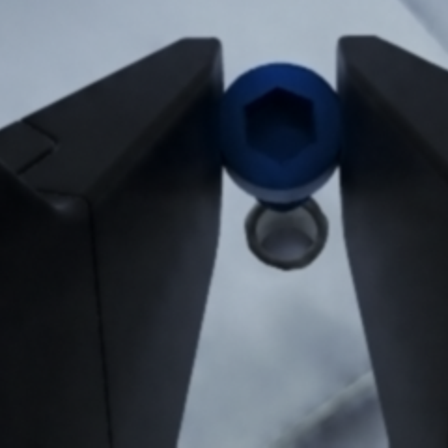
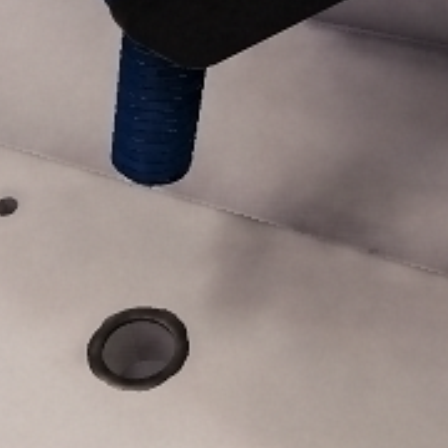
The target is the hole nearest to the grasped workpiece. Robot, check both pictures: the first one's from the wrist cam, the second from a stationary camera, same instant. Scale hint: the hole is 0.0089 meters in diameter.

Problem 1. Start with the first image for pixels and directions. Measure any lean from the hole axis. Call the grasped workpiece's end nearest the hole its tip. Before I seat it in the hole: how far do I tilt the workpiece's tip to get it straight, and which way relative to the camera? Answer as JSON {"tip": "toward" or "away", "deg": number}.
{"tip": "toward", "deg": 15}
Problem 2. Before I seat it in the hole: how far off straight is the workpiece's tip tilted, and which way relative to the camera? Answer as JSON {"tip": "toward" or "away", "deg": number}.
{"tip": "away", "deg": 15}
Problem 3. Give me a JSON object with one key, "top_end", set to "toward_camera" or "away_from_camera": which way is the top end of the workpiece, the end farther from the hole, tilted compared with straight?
{"top_end": "toward_camera"}
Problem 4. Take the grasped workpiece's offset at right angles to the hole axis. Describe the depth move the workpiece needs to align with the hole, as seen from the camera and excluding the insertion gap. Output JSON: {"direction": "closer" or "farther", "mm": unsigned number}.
{"direction": "farther", "mm": 6.3}
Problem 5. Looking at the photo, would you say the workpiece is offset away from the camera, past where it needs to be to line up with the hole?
No
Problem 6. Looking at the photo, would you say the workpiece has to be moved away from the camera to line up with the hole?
Yes
